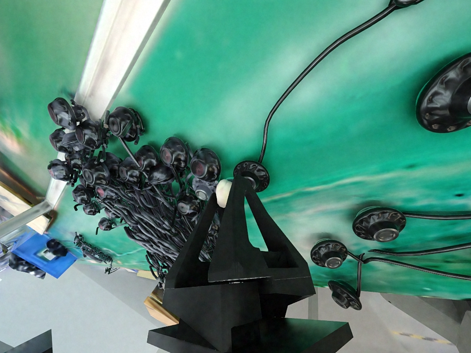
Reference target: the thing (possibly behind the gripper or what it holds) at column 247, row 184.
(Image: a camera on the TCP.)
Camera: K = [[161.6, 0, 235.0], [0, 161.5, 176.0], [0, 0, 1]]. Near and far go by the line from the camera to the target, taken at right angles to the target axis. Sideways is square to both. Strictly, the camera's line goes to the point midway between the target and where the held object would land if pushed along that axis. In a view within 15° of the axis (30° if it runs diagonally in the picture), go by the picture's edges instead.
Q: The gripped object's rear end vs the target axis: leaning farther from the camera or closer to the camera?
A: closer

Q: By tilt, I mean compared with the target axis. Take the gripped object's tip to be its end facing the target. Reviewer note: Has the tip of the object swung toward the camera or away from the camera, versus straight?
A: The tip has swung 5° away from the camera.

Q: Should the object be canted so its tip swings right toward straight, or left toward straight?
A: Left

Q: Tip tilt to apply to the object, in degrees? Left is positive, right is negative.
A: +7°

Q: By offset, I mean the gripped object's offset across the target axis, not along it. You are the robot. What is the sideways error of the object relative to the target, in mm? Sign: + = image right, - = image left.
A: -9 mm

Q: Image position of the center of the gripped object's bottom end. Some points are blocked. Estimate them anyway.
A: (234, 189)

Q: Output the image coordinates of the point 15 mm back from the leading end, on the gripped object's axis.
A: (226, 197)

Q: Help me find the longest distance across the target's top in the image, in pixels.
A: 18 px

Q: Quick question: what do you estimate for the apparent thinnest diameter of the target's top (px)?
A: 13 px

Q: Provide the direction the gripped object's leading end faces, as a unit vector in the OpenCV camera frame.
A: [0.44, -0.41, 0.80]

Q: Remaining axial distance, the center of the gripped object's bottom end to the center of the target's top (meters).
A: 0.017 m

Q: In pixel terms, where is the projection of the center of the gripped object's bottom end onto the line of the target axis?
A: (241, 194)
